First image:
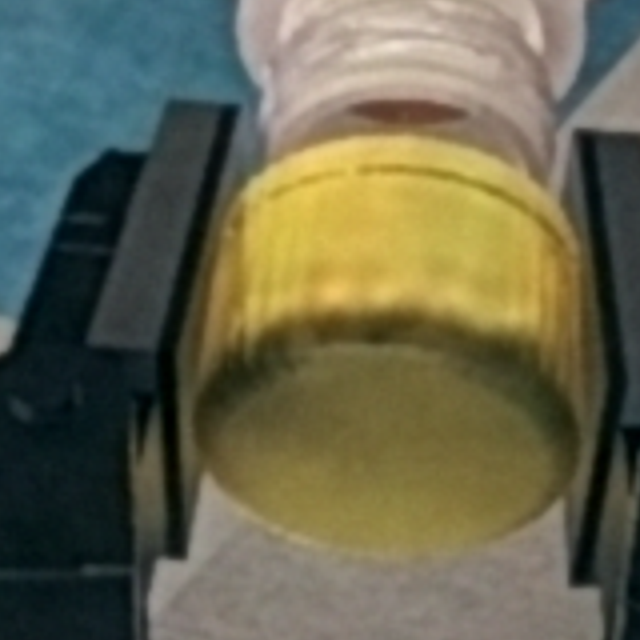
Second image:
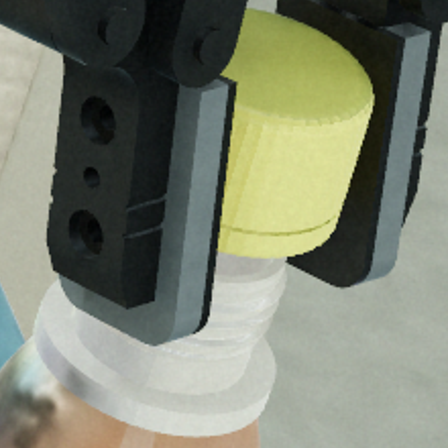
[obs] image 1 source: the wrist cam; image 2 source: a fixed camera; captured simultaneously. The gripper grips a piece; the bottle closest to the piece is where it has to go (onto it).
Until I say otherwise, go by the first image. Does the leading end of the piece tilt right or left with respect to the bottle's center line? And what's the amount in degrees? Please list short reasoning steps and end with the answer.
Leading end at (398, 259)
20 mm back along its center line: (386, 451)
If it were straight, that would be at (389, 457)
The difference has a component of 3.8 px left
At about 12.86 px/mm, that's 3.8 / 12.86 = 0.3 mm
Its tail end leans asin(0.3 / 20) = 1° that way, so its leading end points right
Final answer: 1° right
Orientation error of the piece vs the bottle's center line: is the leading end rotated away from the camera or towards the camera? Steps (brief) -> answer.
If it were straight, the piece would be seen about 51° from end-on
It's seen about 49° from end-on
Its tail end leans 51 - 49 = 2° towards the camera, so its leading end points away from the camera
Final answer: Away
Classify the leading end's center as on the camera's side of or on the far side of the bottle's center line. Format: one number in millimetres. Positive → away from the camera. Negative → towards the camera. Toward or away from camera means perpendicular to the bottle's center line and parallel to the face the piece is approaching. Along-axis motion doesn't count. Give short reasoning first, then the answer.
The first image: leading end at (398, 259), bottle at (404, 185)
The second image: leading end at (223, 195), bottle at (200, 227)
Let g be the gap along the axis, d the offset away from the first image's camera, and s the offset to the right in the first image
s ≈ -0.2 mm
In the first image it looks 6.4 mm out along the axis: 0.75 g + 0.67 d = 6.4
In the second image it looks 5.1 mm out along the axis: 0.86 g - 0.29 d + 0.42 s = 5.1
Solving: g = 6.7 mm, d = 2.0 mm
Final answer: 2.0
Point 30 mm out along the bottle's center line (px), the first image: (391, 479)
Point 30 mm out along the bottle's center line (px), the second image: (267, 44)
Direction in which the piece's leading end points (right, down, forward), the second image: [-0.26, 0.83, 0.49]
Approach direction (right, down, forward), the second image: [-0.30, 0.82, 0.50]
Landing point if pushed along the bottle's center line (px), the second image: (208, 236)
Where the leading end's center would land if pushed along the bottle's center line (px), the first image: (401, 200)
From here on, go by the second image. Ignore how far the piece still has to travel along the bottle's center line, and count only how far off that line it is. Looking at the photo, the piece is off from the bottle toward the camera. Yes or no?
Yes
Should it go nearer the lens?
No
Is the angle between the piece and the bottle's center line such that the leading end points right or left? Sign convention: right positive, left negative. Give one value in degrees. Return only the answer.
2
